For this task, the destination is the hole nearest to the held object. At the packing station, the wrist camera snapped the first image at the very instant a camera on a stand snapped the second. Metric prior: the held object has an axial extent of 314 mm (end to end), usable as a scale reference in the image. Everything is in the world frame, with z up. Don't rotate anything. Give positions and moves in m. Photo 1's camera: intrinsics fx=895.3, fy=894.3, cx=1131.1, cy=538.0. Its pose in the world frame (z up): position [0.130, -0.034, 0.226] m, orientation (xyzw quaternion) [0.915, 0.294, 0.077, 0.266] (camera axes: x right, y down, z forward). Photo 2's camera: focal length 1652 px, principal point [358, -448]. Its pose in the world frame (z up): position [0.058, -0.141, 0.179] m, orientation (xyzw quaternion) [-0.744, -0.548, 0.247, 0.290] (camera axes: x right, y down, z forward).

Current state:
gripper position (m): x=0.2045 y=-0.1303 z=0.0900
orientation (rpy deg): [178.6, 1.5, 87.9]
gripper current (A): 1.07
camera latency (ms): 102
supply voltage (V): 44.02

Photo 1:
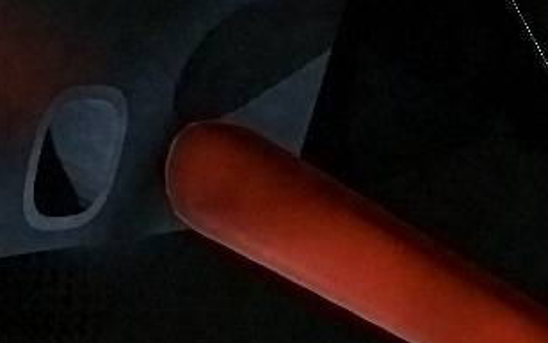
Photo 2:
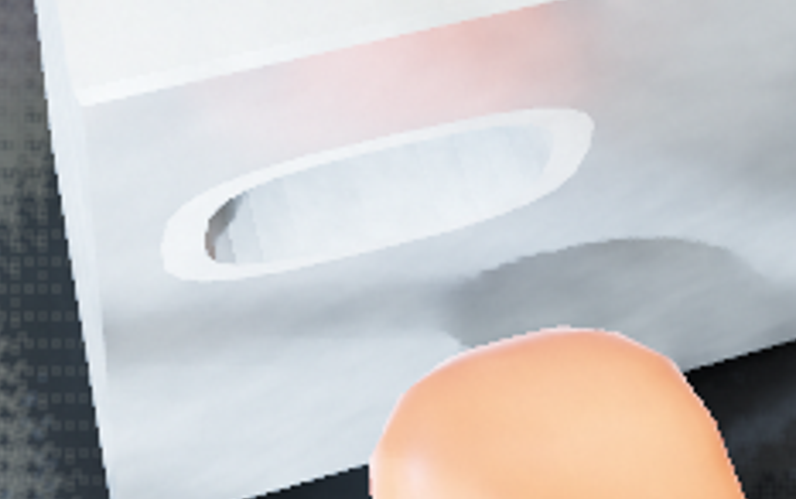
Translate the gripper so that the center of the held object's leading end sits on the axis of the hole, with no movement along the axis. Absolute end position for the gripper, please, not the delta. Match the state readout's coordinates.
x=0.2045 y=-0.1343 z=0.0966
